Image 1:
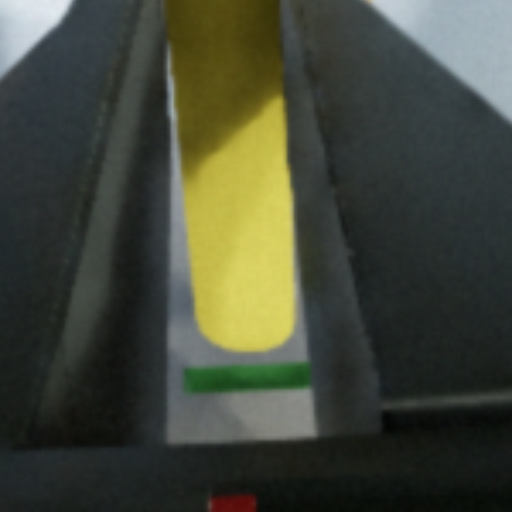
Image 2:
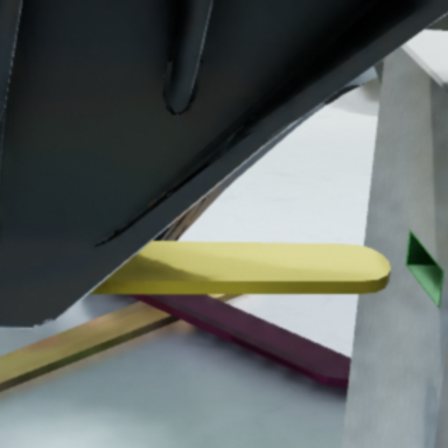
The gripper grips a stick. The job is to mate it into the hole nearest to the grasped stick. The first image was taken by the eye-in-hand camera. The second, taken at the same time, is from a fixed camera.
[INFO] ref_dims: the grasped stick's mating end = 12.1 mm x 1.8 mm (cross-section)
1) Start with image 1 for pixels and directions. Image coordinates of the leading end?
(249, 347)
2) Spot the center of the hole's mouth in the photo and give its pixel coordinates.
(250, 377)
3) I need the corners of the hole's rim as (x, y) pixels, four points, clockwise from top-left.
(189, 368), (309, 363), (312, 386), (189, 392)
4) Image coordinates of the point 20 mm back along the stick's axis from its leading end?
(239, 208)
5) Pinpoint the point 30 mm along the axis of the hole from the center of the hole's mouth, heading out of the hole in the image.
(242, 169)
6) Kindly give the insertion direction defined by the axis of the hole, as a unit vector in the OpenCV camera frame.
[0.03, 0.88, 0.48]
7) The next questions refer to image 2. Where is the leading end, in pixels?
(387, 268)
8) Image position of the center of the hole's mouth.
(424, 268)
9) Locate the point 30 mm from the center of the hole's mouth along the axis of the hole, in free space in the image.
(194, 264)
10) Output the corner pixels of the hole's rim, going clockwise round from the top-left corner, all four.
(410, 232), (442, 271), (438, 305), (407, 265)
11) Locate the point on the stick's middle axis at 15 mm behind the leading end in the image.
(274, 267)
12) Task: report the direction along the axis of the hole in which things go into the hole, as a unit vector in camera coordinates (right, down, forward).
[0.96, 0.01, 0.27]
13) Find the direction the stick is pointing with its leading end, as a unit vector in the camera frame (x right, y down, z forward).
[0.96, 0.00, 0.29]
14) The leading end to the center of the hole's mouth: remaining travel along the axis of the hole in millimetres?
4.8 mm
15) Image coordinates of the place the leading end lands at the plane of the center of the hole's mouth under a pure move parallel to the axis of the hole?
(424, 268)
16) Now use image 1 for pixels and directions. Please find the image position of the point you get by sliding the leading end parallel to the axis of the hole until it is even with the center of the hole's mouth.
(250, 377)
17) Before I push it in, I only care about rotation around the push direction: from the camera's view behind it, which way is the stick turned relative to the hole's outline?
Clockwise
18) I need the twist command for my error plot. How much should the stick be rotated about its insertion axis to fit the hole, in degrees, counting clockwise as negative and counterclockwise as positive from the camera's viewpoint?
4°
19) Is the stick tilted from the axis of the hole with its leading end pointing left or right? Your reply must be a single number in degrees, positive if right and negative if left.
1
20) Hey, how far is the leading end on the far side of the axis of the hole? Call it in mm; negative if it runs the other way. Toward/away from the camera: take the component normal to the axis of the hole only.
0.1
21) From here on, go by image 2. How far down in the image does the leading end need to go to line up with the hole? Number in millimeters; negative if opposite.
-0.1
